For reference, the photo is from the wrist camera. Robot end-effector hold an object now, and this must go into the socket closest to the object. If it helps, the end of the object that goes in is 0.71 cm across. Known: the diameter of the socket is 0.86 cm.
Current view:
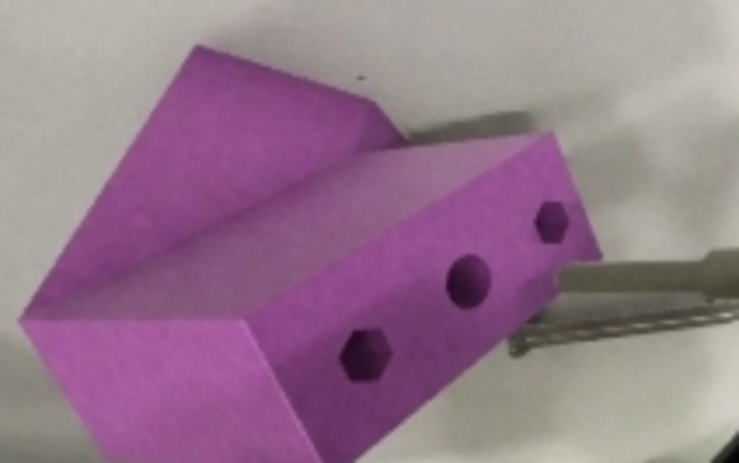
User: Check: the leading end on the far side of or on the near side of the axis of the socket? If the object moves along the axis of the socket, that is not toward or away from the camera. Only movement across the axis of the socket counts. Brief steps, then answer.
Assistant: Leading end at (553, 279), socket at (469, 281)
Gap along the axis ≈ 22.7 mm
Pushed straight in, it lands at (443, 282)
Its miss has a component of 26.1 px to the near side
Scale that way ≈ 5.31 px/mm
Offset = 26.1 / 5.31 = 4.9 mm
Answer: near side

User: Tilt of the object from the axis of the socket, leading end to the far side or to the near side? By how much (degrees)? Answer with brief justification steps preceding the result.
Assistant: If it were straight, the object would be seen about 45° from end-on
It's seen about 45° from end-on
Its tail end leans 45 - 45 = 0°
Answer: 0°
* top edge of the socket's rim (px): (469, 254)
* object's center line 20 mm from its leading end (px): (661, 276)
